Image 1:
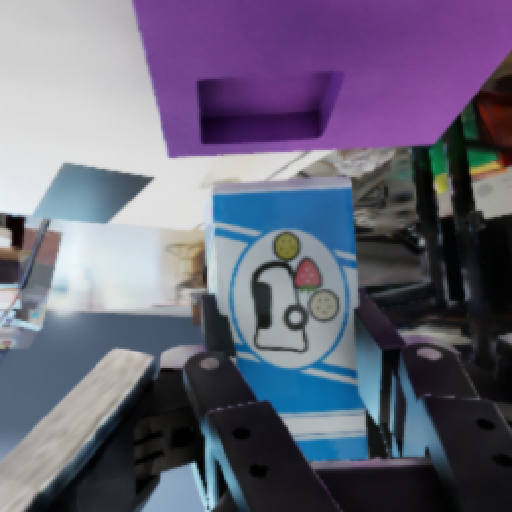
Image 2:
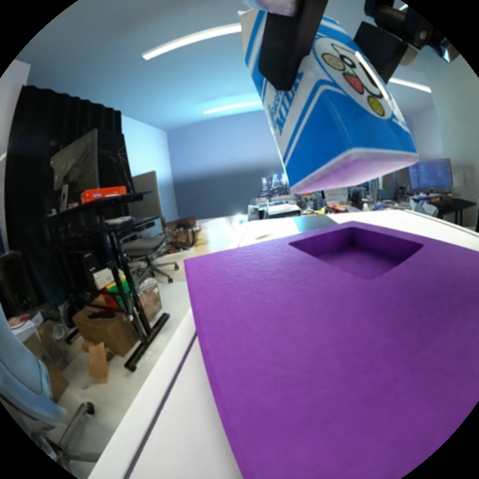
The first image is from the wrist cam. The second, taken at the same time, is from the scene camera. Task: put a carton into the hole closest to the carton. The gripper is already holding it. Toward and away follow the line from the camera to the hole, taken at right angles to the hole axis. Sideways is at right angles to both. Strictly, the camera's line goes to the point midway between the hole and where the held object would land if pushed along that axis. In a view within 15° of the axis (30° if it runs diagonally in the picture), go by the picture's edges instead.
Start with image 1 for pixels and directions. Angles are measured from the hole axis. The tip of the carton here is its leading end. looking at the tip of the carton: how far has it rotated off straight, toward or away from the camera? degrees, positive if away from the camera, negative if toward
-15°
